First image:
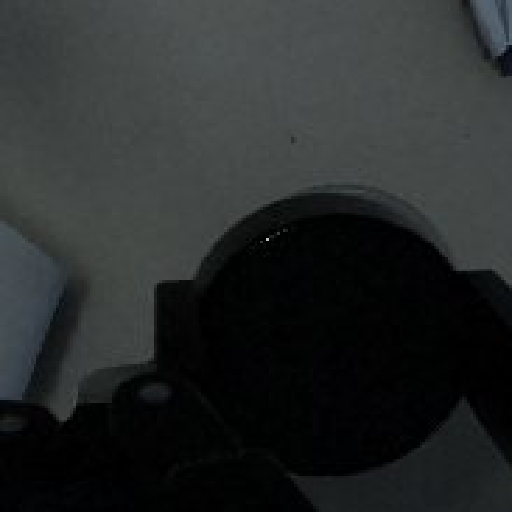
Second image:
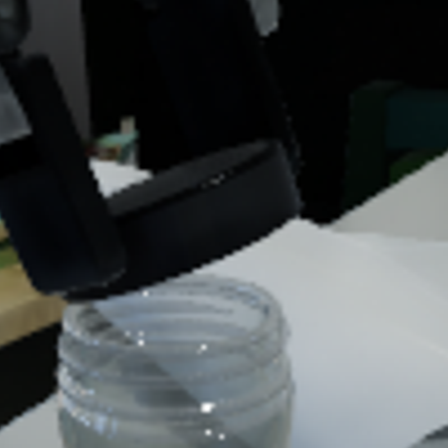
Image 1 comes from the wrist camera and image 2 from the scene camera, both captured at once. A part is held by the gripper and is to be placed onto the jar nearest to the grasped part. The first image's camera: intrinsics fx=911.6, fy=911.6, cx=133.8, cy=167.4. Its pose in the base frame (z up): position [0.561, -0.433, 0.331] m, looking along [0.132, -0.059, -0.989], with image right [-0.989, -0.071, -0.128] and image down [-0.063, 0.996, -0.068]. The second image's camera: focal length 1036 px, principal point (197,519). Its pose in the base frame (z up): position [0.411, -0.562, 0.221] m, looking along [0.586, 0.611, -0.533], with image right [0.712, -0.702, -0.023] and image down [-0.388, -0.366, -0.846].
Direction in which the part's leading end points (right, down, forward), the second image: [0.35, 0.85, 0.39]

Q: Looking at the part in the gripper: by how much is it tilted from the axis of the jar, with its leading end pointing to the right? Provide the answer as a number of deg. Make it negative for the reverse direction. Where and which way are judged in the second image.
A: 18.8

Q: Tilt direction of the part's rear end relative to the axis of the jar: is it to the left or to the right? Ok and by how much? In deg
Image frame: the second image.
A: 18.8° left
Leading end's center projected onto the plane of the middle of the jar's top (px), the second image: (181,295)
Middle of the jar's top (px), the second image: (172,307)
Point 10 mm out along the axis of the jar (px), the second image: (170,257)
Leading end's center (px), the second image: (180,251)
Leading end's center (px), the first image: (318,321)
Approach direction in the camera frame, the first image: [0.13, 0.07, 0.99]
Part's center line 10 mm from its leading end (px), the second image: (161,202)

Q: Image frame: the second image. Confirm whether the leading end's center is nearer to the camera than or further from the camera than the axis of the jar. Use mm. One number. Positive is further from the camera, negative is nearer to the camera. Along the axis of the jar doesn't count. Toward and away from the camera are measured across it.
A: 6.8
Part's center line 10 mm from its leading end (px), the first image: (329,345)
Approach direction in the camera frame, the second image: [0.02, 0.85, 0.53]

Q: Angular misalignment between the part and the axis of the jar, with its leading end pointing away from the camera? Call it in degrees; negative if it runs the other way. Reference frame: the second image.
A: -8.2

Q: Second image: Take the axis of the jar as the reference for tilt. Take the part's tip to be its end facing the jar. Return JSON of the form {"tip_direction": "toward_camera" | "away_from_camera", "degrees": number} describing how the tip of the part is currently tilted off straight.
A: {"tip_direction": "toward_camera", "degrees": 8.2}
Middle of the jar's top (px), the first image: (348,300)

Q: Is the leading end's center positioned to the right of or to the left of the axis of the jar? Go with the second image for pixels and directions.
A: Right

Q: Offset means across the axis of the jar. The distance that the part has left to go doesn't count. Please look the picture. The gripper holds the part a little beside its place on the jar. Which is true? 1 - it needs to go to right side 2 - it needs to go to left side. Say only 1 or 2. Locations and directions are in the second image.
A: 2
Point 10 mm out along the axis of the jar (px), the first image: (354,304)
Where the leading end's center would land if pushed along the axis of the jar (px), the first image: (315,316)
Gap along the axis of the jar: 8.8 mm

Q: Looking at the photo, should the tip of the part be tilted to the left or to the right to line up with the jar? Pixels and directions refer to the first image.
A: To the right.

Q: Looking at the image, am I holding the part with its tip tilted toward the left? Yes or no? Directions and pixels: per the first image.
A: Yes

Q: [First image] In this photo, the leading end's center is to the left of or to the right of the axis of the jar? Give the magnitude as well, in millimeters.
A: 6.3 mm left

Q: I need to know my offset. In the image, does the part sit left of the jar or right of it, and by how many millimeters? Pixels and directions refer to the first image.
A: Left of it, 6.3 mm
